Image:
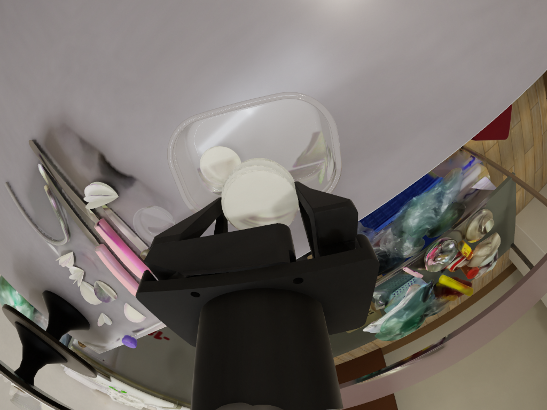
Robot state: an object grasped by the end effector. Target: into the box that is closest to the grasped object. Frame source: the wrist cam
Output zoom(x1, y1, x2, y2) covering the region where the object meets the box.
zoom(150, 10, 470, 330)
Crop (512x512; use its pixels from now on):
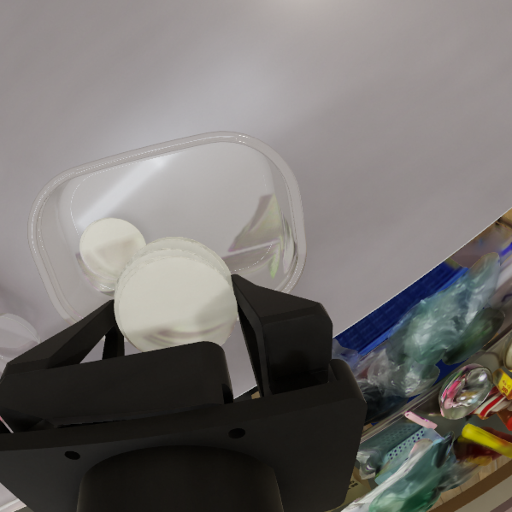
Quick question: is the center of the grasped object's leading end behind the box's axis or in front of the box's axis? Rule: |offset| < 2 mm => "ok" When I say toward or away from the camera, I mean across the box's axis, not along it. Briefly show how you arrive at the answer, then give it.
Leading end at (176, 284), box at (164, 248)
Gap along the axis ≈ 3.6 mm
Pushed straight in, it lands at (176, 281)
Its miss has a component of 31.1 px away from the viewer
Scale that way ≈ 1.81 px/mm
Offset = 31.1 / 1.81 = 17.2 mm
=> behind
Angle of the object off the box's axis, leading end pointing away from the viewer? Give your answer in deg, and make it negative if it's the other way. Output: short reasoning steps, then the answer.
Leading end at (176, 284)
30 mm back along its center line: (174, 311)
If it were straight, that would be at (174, 315)
The difference has a component of 3.8 px toward the viewer
At about 1.96 px/mm, that's 3.8 / 1.96 = 1.9 mm
Its tail end leans asin(1.9 / 30) = 4° that way, so its leading end points away from the viewer
=> 4
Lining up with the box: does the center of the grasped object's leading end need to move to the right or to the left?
left
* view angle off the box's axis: 22 degrees
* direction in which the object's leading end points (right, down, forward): [-0.02, -0.46, 0.89]
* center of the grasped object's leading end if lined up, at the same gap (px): (163, 251)
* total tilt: 4 degrees
